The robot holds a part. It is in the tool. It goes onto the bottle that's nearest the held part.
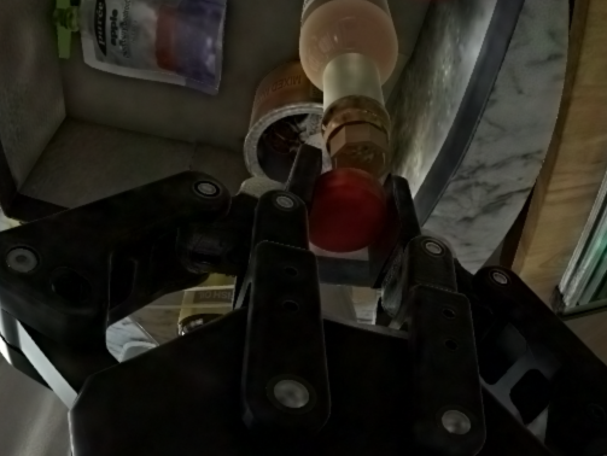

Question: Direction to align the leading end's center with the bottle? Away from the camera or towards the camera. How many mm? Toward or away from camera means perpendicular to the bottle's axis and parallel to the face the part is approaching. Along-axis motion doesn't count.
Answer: 0.2 mm towards
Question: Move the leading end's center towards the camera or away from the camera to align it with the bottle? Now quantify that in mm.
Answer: 0.2 mm towards
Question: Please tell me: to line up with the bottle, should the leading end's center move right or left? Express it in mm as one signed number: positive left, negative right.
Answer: -6.2
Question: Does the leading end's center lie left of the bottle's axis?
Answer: yes
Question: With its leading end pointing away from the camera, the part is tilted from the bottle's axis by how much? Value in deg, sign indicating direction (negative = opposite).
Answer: 16
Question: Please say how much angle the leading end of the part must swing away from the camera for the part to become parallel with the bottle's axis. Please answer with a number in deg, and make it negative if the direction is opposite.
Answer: -16
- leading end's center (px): (344, 200)
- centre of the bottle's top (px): (360, 163)
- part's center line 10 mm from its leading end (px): (345, 217)
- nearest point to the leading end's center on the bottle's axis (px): (364, 198)
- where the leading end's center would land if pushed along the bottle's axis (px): (342, 165)
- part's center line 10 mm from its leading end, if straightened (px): (345, 224)
